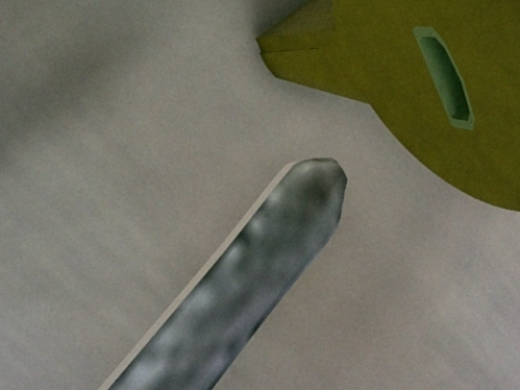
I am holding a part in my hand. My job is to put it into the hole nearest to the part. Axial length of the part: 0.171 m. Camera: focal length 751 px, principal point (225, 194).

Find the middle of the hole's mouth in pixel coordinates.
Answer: (447, 79)
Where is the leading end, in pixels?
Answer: (337, 170)
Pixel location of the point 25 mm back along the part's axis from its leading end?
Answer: (196, 347)
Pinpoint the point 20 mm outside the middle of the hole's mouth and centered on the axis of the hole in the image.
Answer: (321, 180)
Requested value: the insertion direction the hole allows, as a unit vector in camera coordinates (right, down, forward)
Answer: [0.77, -0.59, 0.25]
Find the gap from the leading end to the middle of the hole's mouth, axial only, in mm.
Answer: 19 mm
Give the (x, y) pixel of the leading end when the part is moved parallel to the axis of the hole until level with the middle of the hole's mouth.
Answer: (456, 74)
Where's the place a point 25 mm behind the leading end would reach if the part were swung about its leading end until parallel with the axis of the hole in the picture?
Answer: (153, 317)
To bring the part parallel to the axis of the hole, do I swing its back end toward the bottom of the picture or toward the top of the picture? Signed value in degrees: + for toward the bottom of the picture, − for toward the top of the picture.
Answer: -11
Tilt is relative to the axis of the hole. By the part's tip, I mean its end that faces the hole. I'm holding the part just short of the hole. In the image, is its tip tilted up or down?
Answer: Up
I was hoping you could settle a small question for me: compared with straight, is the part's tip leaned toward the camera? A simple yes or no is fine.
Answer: No
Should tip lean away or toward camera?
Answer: toward
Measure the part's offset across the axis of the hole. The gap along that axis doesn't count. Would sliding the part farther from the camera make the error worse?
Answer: No
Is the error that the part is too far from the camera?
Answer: No
